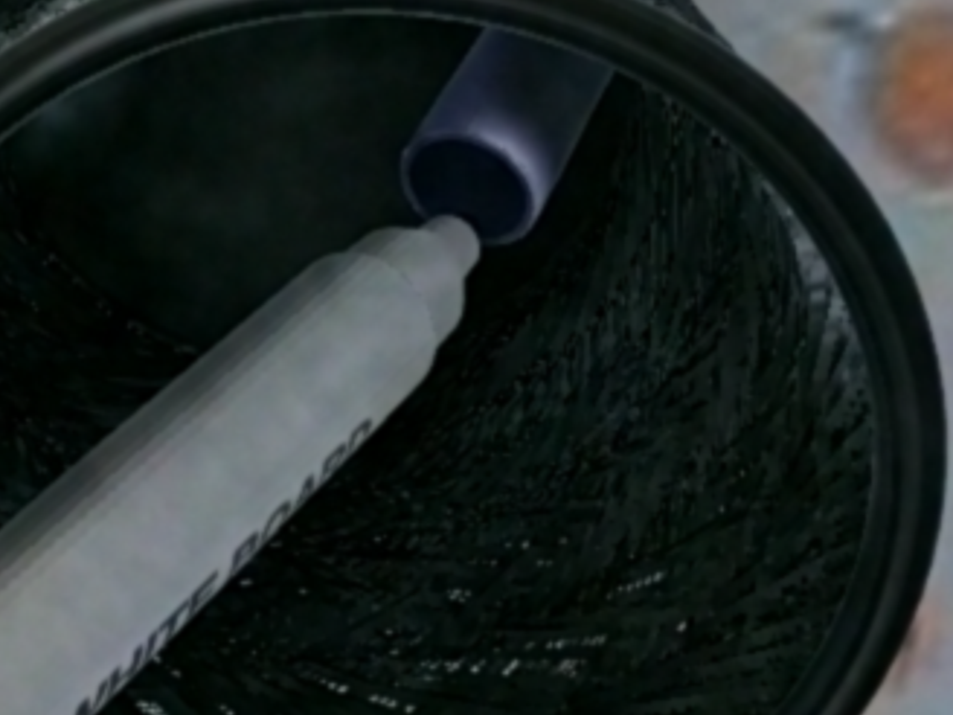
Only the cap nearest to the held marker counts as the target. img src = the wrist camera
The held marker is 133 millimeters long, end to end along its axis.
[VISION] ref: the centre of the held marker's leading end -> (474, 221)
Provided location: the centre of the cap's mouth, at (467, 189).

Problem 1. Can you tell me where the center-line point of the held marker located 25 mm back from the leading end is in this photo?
(369, 319)

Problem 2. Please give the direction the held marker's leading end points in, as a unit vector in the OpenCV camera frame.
[0.53, -0.33, 0.78]

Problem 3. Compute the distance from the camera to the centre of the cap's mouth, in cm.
22.5 cm

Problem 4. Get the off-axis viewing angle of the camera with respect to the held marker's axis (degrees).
34

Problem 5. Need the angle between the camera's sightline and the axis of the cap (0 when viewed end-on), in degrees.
45

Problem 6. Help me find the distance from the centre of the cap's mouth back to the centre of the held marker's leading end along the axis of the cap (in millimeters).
3.0

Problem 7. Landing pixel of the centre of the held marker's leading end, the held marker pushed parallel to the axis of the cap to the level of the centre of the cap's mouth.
(484, 204)

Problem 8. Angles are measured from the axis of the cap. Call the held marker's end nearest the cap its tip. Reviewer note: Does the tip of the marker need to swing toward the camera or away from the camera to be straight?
The tip needs to swing 13° toward the camera.

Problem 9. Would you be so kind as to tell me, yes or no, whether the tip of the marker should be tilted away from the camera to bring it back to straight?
No

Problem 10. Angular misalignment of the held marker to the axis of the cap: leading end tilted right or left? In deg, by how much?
10 degrees right

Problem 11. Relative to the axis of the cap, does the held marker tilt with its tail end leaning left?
Yes

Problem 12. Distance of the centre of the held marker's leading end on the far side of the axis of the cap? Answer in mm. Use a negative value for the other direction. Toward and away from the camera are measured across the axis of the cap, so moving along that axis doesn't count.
0.6
